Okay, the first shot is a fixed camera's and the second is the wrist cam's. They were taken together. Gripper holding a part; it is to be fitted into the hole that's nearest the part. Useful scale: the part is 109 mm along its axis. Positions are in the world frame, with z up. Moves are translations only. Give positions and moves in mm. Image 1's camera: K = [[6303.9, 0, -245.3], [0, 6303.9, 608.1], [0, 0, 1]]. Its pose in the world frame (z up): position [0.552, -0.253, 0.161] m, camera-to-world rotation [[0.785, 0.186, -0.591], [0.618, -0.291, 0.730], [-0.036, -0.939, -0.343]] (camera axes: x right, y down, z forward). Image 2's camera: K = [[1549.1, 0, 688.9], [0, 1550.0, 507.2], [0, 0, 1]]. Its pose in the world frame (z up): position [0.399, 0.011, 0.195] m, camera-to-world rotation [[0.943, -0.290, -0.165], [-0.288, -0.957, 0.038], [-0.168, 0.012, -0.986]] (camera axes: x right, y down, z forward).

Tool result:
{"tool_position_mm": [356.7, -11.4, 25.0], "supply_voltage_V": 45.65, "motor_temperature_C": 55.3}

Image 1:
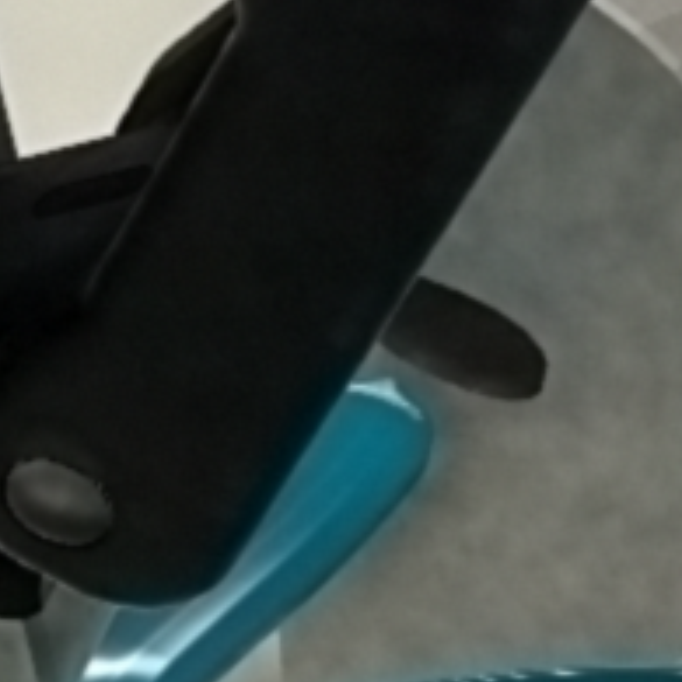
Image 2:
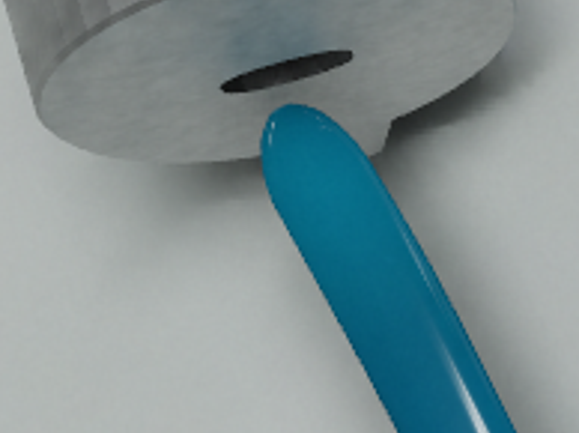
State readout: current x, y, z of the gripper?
[356.7, -11.4, 25.0]
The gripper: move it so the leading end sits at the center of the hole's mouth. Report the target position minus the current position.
[3.1, 2.3, 3.8]
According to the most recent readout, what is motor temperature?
55.3 C
